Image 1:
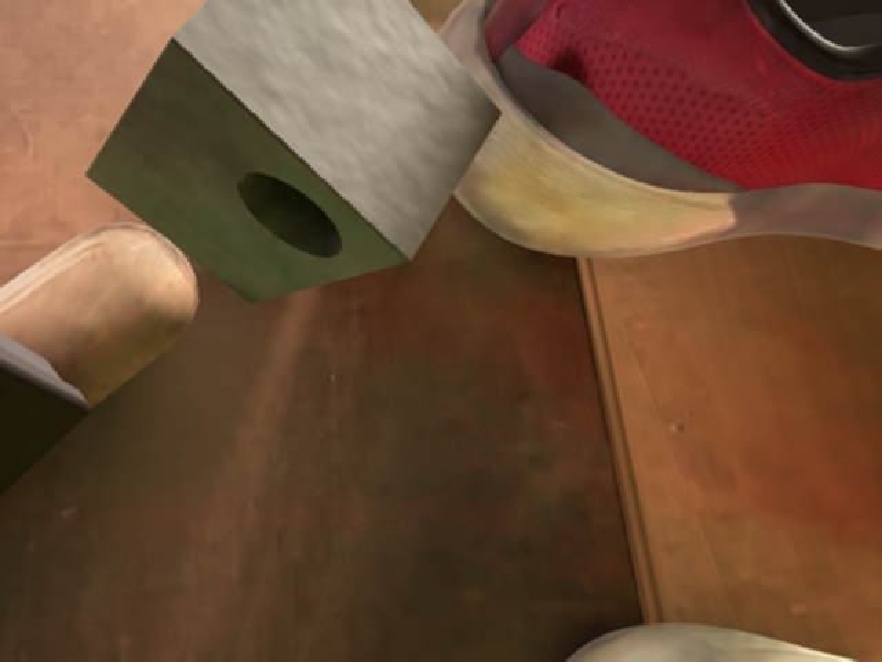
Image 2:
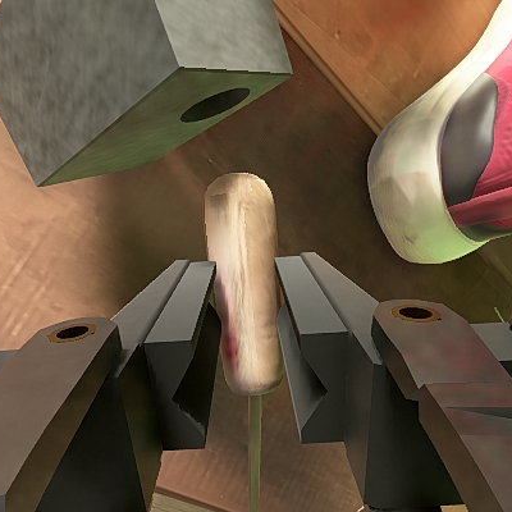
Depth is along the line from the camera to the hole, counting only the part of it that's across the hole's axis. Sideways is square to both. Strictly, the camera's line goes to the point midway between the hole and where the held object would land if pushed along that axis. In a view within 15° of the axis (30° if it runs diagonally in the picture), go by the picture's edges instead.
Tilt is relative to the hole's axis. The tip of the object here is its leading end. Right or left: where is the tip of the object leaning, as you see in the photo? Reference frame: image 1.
right
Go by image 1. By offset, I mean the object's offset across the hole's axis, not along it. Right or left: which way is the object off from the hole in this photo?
It's off to the left.
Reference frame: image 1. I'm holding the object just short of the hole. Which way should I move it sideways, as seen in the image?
Right.
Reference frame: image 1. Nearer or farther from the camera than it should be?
nearer
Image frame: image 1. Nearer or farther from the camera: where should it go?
farther
